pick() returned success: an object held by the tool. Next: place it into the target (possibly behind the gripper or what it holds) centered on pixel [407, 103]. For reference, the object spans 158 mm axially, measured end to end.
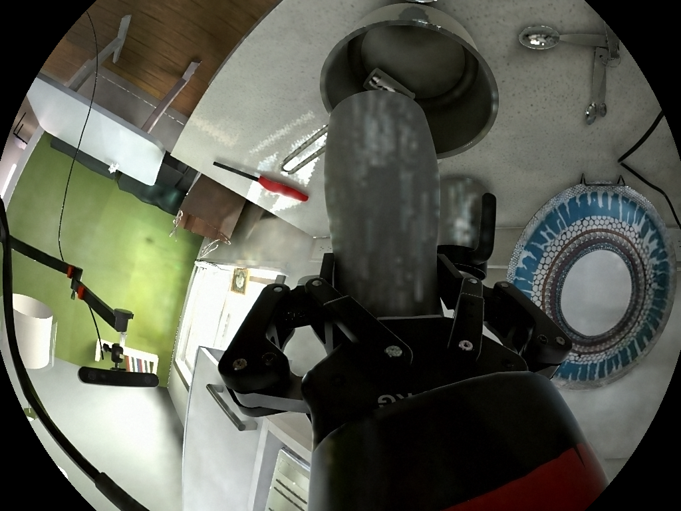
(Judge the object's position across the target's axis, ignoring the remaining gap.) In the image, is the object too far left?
Yes

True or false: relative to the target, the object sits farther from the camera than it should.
False

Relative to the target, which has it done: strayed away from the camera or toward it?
toward

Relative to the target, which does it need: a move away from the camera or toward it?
away

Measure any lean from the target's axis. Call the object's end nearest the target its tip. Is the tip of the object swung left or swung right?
It's swung left.

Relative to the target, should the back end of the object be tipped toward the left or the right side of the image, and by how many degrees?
Toward the left side, 13 degrees

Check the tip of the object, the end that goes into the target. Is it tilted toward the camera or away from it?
Toward the camera
